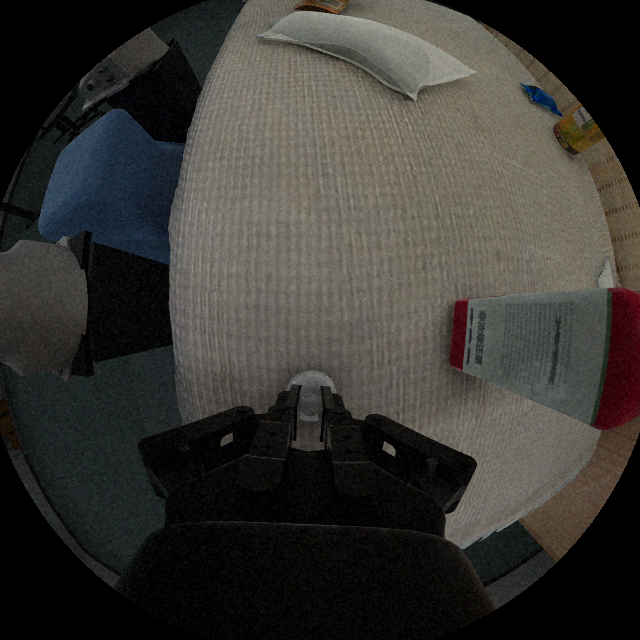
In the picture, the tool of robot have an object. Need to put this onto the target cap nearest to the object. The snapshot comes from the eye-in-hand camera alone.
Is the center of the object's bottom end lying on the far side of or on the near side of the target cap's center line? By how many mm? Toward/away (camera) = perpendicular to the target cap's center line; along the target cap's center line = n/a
near side, 0.1 mm

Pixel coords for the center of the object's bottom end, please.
[310, 401]

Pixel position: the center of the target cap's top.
[310, 399]

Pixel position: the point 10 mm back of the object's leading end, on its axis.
[309, 409]

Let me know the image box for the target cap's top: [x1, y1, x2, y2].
[285, 375, 336, 421]

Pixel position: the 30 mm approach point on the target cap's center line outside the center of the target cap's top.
[309, 416]

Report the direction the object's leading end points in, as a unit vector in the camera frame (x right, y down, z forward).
[0.00, -0.19, 0.98]

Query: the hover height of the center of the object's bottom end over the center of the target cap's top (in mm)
4.4 mm

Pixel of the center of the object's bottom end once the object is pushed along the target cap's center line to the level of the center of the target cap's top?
[310, 399]

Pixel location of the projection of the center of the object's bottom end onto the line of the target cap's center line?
[310, 401]

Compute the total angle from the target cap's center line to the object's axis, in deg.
9.1°
